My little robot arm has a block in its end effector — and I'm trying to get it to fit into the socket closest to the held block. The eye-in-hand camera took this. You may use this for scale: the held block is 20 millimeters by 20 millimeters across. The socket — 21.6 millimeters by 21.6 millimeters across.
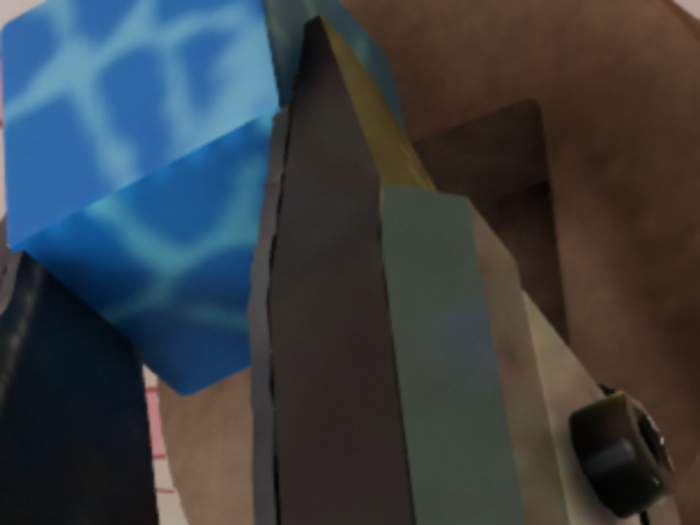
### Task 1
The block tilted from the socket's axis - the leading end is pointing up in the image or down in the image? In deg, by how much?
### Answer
down, 13 deg
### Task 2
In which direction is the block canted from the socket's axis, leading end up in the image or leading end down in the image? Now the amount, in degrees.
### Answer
down, 13 deg
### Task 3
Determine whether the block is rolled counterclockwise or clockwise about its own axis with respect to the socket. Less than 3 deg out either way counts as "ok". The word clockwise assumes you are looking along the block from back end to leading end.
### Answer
counterclockwise
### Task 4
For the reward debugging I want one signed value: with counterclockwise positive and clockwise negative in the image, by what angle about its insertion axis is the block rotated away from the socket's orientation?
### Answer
13°
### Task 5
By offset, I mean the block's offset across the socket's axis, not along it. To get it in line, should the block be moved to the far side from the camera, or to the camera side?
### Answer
To the camera side, 3.3 mm.
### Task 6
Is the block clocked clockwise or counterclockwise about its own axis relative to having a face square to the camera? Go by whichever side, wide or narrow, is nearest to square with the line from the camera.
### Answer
clockwise
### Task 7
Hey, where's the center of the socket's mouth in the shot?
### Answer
[427, 278]
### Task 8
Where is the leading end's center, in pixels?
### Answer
[291, 225]
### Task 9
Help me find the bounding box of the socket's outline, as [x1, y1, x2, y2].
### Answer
[301, 93, 574, 465]
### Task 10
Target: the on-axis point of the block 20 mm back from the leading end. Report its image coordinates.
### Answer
[126, 60]
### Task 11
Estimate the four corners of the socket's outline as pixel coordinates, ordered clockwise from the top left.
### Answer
[301, 186], [538, 93], [574, 385], [314, 465]
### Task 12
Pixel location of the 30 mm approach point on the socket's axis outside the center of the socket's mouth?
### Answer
[142, 133]
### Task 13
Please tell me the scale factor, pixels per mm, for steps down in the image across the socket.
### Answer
14.3
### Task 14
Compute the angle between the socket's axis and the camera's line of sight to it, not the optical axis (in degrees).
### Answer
40 deg
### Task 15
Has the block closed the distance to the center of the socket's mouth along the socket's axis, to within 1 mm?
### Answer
no
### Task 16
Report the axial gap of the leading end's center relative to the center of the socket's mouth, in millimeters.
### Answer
11.3 mm
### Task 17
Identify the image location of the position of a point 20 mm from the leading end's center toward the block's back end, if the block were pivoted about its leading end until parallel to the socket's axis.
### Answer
[90, 124]
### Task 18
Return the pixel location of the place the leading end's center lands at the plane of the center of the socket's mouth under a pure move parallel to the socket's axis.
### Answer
[390, 274]
